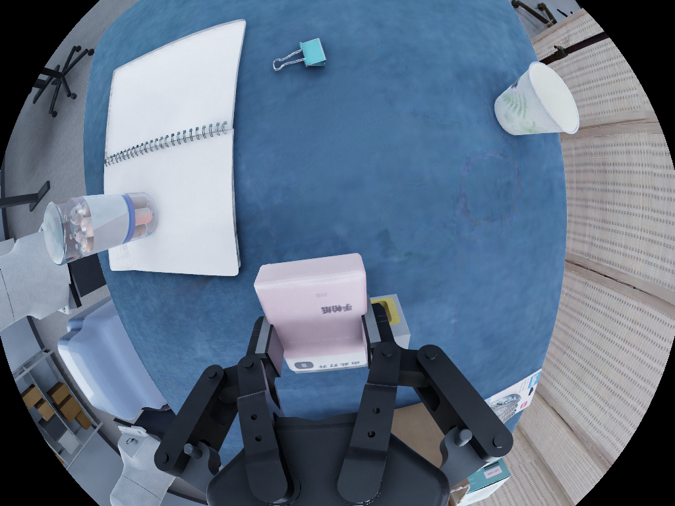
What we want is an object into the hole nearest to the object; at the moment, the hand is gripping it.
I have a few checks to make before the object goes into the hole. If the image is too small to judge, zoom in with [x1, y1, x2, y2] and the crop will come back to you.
[200, 230, 450, 480]
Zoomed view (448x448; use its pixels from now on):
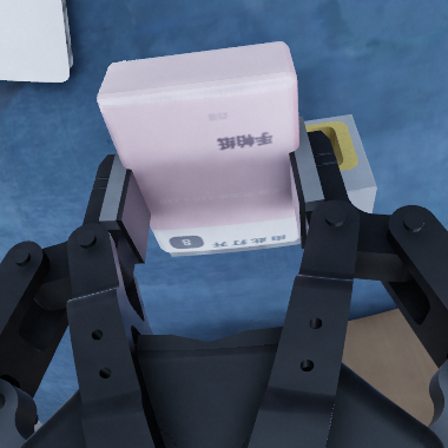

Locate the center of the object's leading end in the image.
x=230, y=228

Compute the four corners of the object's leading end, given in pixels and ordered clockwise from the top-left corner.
x=168, y=213, x=293, y=200, x=300, y=242, x=164, y=255

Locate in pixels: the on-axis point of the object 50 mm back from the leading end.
x=207, y=133

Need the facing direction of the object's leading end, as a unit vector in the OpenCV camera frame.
[0.12, 0.86, 0.49]

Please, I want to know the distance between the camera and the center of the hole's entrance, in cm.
19.0 cm

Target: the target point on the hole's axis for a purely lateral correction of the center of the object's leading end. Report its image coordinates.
x=277, y=151

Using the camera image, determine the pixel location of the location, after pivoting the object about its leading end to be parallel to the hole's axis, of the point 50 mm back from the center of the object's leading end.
x=207, y=144

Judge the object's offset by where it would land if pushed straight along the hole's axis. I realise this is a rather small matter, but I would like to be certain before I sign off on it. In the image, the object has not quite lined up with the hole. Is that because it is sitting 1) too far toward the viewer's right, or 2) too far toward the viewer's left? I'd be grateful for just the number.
2

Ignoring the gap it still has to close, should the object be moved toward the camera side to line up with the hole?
No

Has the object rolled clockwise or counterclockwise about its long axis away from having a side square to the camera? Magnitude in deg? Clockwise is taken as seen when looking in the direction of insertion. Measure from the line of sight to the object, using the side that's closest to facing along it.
Clockwise, 9.8°

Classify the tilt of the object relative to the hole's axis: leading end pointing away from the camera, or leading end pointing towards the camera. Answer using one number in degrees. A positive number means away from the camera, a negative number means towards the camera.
-5.1

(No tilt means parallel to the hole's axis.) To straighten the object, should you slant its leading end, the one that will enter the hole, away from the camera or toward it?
away

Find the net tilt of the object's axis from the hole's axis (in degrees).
5.1°
